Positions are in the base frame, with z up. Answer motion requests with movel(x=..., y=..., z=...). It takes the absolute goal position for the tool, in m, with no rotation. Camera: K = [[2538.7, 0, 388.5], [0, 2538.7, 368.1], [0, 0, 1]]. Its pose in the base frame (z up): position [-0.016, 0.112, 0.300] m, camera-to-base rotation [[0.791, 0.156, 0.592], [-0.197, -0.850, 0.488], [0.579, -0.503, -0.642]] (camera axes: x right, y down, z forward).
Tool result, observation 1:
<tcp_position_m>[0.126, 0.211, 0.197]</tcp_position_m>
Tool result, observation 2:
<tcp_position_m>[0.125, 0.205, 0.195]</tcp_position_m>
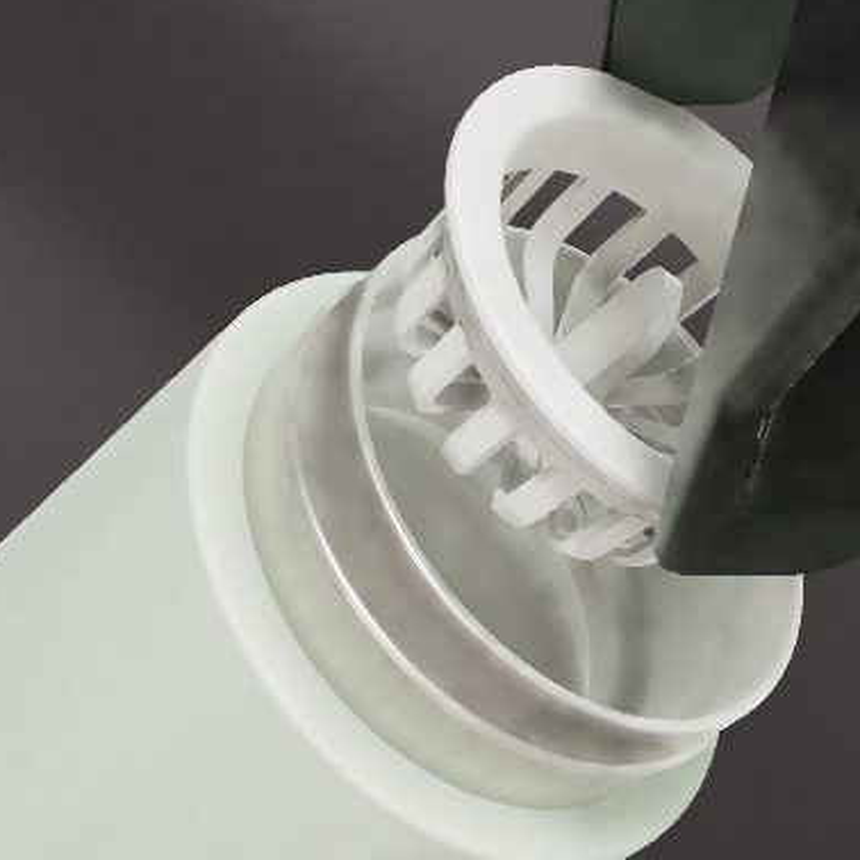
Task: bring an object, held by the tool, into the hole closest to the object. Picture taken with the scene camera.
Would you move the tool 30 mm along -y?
movel(x=0.125, y=0.175, z=0.195)
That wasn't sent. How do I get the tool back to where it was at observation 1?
movel(x=0.126, y=0.211, z=0.197)
